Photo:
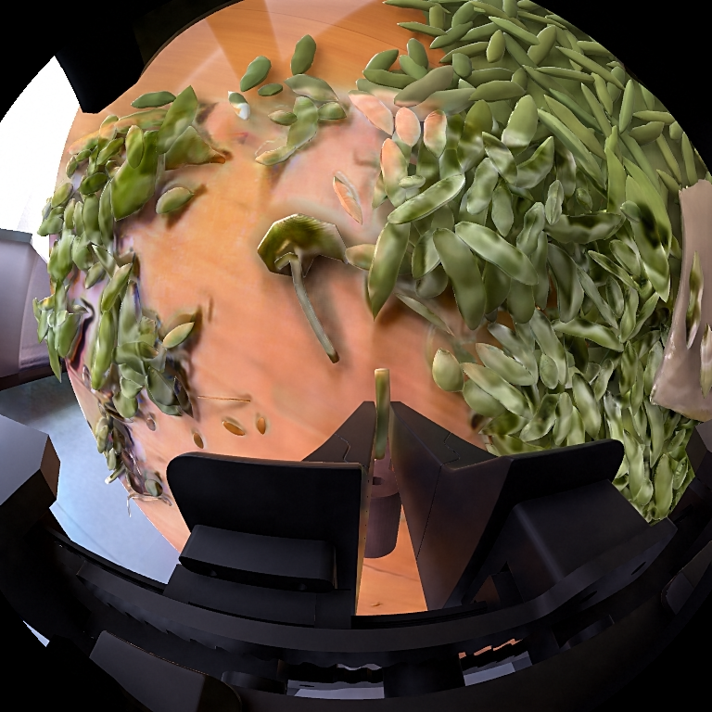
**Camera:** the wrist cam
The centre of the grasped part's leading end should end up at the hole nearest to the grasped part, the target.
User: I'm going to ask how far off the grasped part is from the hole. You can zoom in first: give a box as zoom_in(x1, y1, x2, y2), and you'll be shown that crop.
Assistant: zoom_in(310, 350, 460, 500)
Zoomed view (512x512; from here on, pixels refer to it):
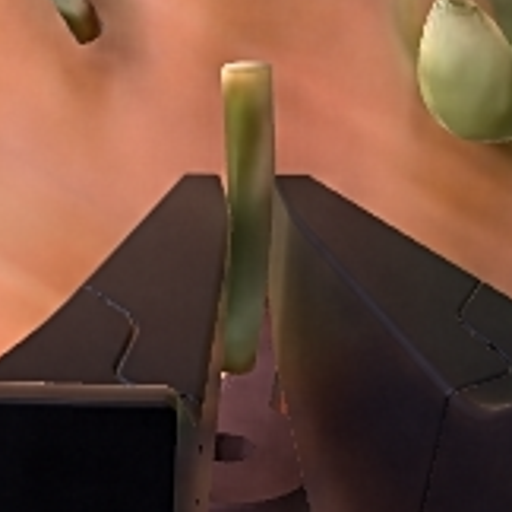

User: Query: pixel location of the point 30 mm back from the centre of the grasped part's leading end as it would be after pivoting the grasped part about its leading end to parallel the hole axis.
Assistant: (250, 108)

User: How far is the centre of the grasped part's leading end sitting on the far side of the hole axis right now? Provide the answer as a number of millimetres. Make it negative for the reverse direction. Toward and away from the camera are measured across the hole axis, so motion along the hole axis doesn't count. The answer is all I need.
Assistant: +4.5

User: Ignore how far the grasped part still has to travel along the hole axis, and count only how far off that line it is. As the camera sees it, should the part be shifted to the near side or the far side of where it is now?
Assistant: the near side

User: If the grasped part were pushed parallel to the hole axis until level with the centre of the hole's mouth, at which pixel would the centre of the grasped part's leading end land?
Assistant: (229, 427)

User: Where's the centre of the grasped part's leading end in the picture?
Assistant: (234, 365)

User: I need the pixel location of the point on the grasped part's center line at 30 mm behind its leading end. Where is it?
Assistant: (246, 108)

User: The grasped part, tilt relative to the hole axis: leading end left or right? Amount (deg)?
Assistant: Right, 1°

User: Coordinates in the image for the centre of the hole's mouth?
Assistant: (225, 447)

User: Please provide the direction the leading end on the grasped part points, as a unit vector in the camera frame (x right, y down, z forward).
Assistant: [-0.02, 0.99, 0.16]
